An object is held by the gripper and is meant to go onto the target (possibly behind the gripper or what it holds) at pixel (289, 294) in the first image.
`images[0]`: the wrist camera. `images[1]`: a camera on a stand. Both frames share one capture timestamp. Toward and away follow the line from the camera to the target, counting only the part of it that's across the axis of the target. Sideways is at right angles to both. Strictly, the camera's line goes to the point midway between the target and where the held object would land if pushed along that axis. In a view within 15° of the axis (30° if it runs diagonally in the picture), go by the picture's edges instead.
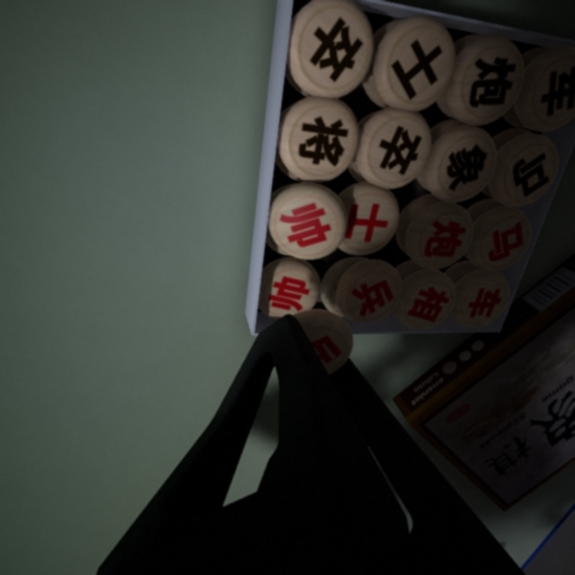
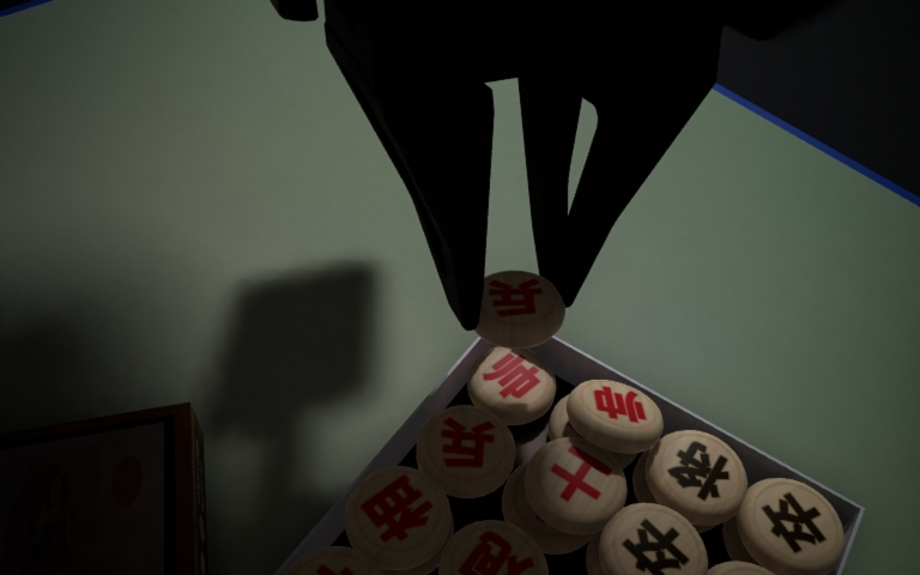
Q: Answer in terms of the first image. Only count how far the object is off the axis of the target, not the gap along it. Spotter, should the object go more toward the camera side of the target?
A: Yes
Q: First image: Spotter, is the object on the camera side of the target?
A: No
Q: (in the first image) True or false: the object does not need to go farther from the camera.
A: True
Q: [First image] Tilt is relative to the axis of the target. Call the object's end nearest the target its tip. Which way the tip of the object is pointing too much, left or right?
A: It points too much to the right.
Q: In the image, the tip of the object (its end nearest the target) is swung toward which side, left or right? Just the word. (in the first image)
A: right
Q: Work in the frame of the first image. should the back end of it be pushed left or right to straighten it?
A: right
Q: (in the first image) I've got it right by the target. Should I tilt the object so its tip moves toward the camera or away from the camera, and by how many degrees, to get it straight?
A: Tip away from the camera, 3.7°
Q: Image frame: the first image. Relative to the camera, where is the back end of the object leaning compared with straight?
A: Away from the camera
